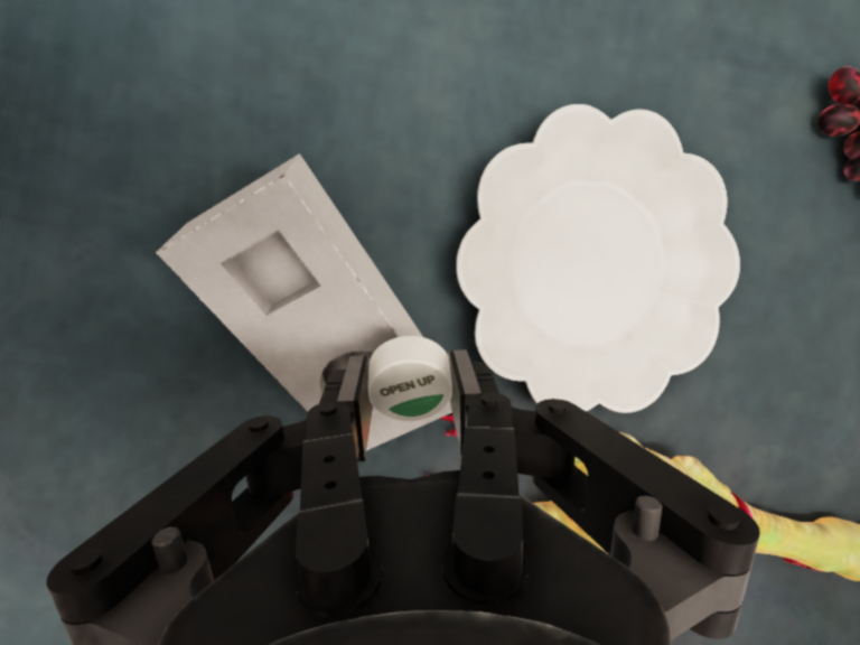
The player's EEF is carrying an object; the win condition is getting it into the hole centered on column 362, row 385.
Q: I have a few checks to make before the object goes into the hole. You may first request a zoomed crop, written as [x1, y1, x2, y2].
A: [230, 180, 530, 480]
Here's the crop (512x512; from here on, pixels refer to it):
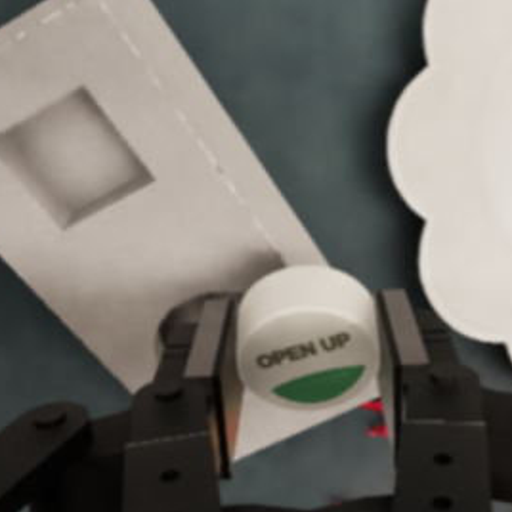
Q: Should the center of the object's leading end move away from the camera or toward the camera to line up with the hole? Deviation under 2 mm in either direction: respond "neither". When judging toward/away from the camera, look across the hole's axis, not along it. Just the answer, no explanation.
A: away
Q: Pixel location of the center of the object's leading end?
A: [307, 320]
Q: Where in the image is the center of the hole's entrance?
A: [226, 349]
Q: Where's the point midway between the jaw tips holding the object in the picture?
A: [308, 346]
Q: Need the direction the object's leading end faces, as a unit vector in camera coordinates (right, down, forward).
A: [-0.06, -0.59, 0.81]
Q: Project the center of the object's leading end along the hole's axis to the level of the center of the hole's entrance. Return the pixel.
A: [305, 274]
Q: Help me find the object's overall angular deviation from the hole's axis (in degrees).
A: 4 degrees
